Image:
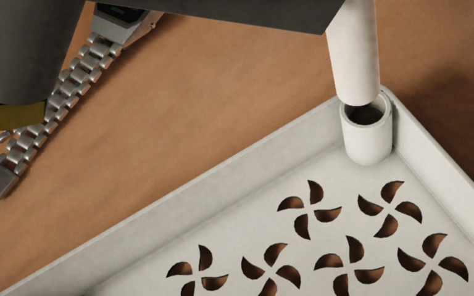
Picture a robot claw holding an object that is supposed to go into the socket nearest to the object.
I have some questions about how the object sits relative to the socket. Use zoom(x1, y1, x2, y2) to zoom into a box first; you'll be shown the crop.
zoom(200, 0, 420, 220)
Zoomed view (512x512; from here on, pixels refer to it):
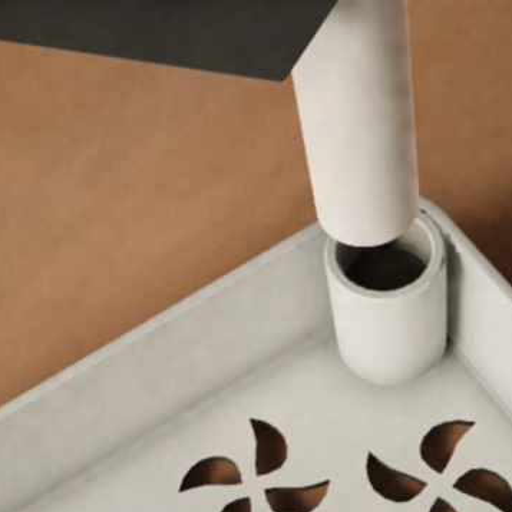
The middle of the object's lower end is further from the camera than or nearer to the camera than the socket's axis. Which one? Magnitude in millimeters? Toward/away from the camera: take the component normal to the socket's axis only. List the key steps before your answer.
Lower end at (367,206), socket at (384,250)
Gap along the axis ≈ 18.6 mm
Pushed straight in, it lands at (375,286)
Its miss has a component of 34.8 px nearer to the camera
Scale that way ≈ 6.28 px/mm
Offset = 34.8 / 6.28 = 5.5 mm
Answer: nearer, 5.5 mm
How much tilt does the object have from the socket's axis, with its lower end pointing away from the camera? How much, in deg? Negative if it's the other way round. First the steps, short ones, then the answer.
If it were straight, the object would be seen about 35° from end-on
It's seen about 36° from end-on
Its top leans 36 - 35 = 1° further from the camera, so its lower end points nearer to the camera
Answer: -1
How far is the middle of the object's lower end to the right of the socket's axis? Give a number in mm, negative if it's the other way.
-1.6
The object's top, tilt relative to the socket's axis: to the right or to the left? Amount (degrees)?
left, 1°
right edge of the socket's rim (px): (431,245)
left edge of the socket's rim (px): (337,255)
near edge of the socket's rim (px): (388,289)
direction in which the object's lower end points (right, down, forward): [0.25, 0.49, 0.83]
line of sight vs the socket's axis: 33°
